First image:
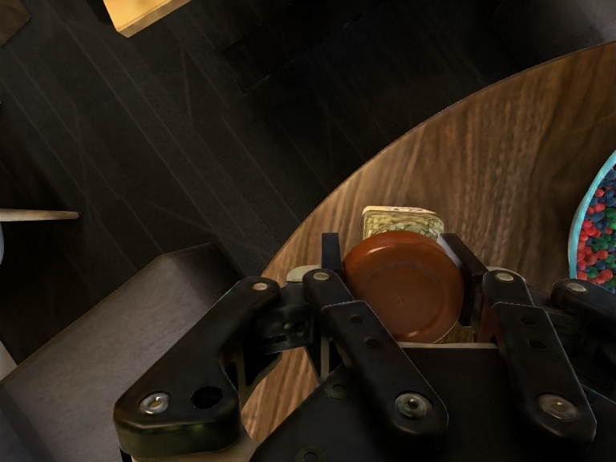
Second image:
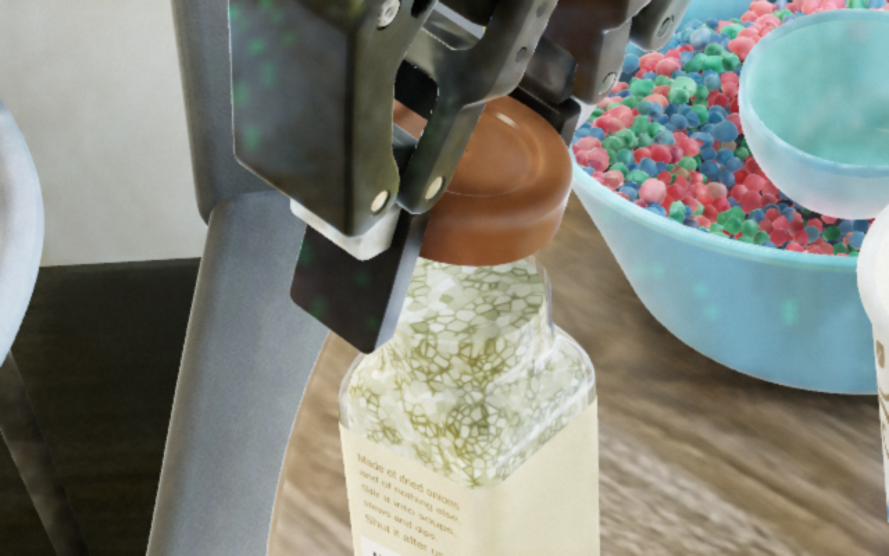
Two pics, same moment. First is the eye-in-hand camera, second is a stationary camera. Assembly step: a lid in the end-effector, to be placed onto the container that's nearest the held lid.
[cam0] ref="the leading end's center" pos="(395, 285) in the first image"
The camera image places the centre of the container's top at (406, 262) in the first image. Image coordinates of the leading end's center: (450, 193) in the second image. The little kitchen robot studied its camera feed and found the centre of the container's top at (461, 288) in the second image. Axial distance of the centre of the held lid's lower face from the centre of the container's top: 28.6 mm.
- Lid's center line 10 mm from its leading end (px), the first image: (399, 299)
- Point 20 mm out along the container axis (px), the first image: (411, 271)
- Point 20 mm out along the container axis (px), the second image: (455, 207)
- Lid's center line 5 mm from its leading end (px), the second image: (455, 172)
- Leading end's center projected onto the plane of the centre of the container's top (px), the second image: (458, 311)
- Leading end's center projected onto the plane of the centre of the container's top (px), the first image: (390, 271)

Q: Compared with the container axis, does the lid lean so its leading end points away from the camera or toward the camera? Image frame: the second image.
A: Away

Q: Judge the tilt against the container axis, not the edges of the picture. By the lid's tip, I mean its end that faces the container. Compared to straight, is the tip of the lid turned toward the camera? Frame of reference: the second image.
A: No

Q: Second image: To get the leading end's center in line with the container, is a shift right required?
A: Yes

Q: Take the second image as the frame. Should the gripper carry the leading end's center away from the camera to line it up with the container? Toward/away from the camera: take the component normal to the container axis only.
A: Yes

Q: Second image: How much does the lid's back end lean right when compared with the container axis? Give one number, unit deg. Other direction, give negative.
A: 14

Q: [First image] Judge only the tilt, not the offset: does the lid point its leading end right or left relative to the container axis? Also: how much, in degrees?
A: 6° left

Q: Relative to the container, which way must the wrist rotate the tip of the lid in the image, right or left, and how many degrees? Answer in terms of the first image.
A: Right, 6 degrees
